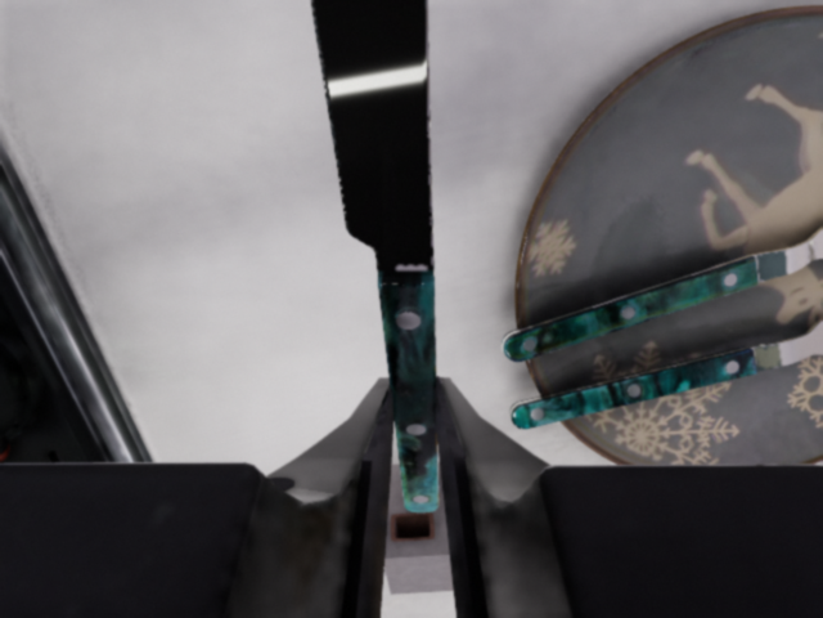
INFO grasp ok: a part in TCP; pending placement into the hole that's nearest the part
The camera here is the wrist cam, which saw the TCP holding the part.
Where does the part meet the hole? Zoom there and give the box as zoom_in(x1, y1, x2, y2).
zoom_in(360, 430, 510, 580)
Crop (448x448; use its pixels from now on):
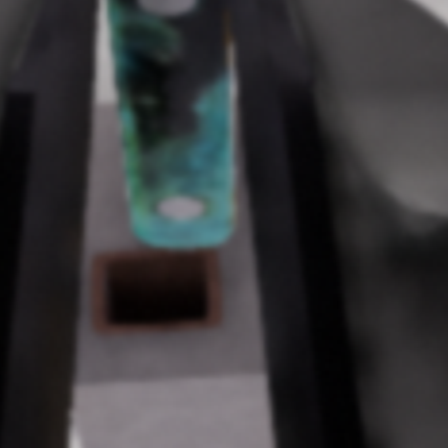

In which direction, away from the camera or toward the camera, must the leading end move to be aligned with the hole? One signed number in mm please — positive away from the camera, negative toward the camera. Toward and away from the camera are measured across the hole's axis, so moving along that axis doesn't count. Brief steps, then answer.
Leading end at x=184, y=223, hole at x=156, y=289
Gap along the axis ≈ 24.0 mm
Pushed straight in, it lands at x=189, y=300
Its miss has a component of 13.9 px toward the camera
Scale that way ≈ 7.19 px/mm
Offset = 13.9 / 7.19 = 1.9 mm
=> 1.9

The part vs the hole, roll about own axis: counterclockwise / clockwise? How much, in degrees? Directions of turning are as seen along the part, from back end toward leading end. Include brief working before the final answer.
Across its leading end, its midline runs from x=152, y=223 to x=216, y=223
Matched to the hole, that would run from x=152, y=225 to x=216, y=221
So it's rolled about 3° clockwise
=> Clockwise, 3°

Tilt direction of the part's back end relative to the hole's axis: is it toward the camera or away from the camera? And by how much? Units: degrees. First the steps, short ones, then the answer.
If it were straight, the part would be seen about 25° from end-on
It's seen about 24° from end-on
Its back end leans 25 - 24 = 1° toward the camera, so its leading end points away from the camera
=> Toward, 1°

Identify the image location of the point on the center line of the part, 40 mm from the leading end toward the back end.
x=173, y=63

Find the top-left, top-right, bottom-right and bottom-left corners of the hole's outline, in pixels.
x=103, y=259, x=206, y=253, x=210, y=320, x=104, y=327

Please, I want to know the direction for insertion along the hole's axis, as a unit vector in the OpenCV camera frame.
[0.05, 0.72, 0.70]

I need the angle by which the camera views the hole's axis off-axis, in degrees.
23°

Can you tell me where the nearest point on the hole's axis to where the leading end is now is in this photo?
x=147, y=212

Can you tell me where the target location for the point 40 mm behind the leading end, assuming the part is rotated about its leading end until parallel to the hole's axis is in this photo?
x=172, y=60

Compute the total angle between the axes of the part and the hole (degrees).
1°
